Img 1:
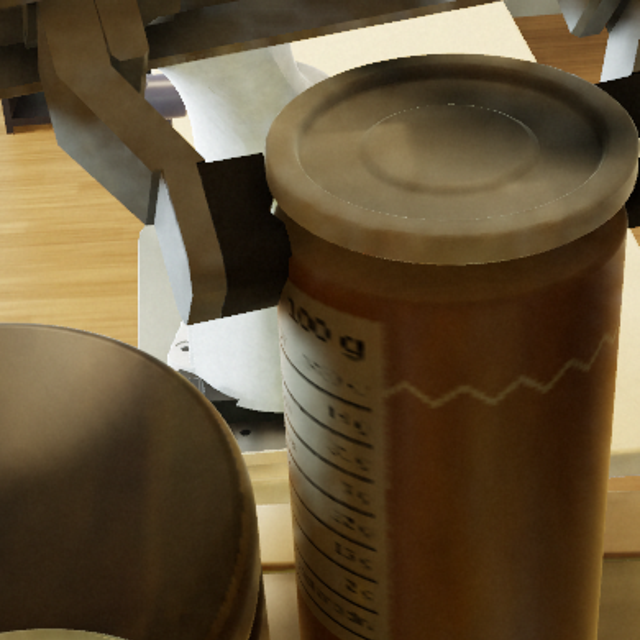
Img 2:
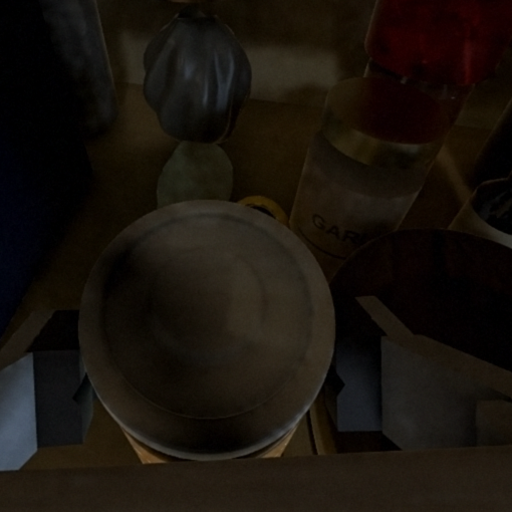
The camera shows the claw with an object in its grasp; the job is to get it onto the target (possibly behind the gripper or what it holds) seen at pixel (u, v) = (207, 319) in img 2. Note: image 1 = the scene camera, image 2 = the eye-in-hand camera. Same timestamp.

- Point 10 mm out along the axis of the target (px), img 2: (207, 297)
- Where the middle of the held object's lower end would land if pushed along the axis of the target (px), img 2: (206, 318)
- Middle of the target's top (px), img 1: (445, 211)
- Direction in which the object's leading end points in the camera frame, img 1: [0.11, 0.80, 0.59]
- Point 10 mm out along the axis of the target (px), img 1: (445, 146)
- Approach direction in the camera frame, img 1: [0.12, 0.83, 0.54]
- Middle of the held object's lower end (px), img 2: (206, 302)

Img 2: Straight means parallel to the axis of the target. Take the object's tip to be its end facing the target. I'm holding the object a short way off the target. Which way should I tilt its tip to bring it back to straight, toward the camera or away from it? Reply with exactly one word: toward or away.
away
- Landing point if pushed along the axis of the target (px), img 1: (447, 211)

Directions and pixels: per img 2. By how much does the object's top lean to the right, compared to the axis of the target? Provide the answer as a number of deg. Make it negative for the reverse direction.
0
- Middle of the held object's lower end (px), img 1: (447, 164)

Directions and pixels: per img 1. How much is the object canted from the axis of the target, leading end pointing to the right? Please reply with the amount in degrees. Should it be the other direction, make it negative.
-1
